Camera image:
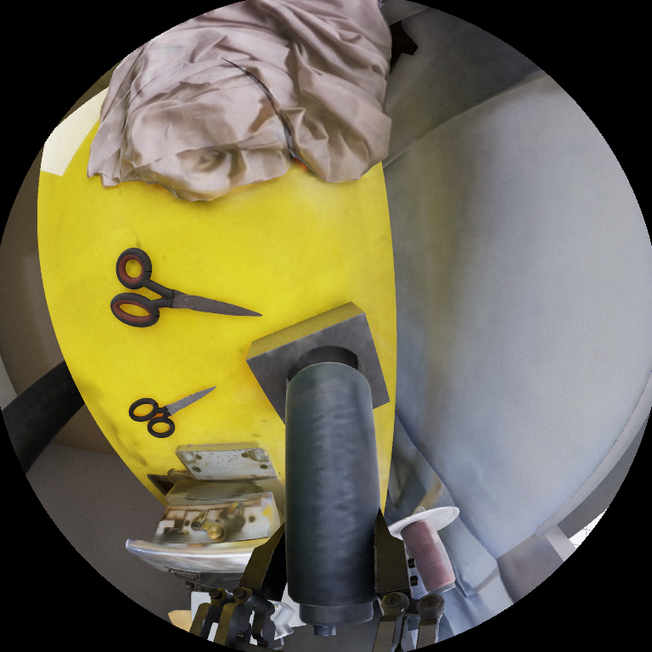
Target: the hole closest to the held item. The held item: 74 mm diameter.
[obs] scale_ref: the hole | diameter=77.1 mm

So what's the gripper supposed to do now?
Swing the held item's rear end 10° right and 7° towards the camera, pivoting on its leading end. Move the held item 1 mm right. Then slide it straight in.

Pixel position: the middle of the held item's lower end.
(328, 392)

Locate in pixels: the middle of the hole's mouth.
(327, 383)

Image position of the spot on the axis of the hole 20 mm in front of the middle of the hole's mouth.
(331, 395)

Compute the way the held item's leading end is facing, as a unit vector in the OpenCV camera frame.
[-0.01, -0.47, 0.88]

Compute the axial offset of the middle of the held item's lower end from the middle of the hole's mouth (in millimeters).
16

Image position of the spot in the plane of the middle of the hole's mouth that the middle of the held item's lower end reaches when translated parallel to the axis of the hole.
(325, 383)
